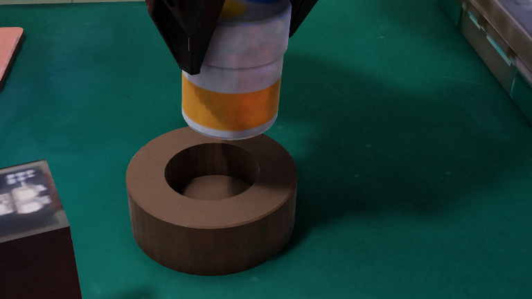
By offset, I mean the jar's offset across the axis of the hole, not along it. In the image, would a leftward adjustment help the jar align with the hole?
Yes
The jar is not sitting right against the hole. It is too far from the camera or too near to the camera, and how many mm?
Too far from the camera, by 1.4 mm.
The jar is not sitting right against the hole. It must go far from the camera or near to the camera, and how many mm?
Near to the camera, by 1.4 mm.
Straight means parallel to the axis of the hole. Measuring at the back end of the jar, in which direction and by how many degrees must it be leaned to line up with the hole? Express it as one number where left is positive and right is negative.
+2°
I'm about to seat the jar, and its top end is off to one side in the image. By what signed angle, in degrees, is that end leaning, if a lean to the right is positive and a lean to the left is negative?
2°
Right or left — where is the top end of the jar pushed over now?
It is pushed over to the right.
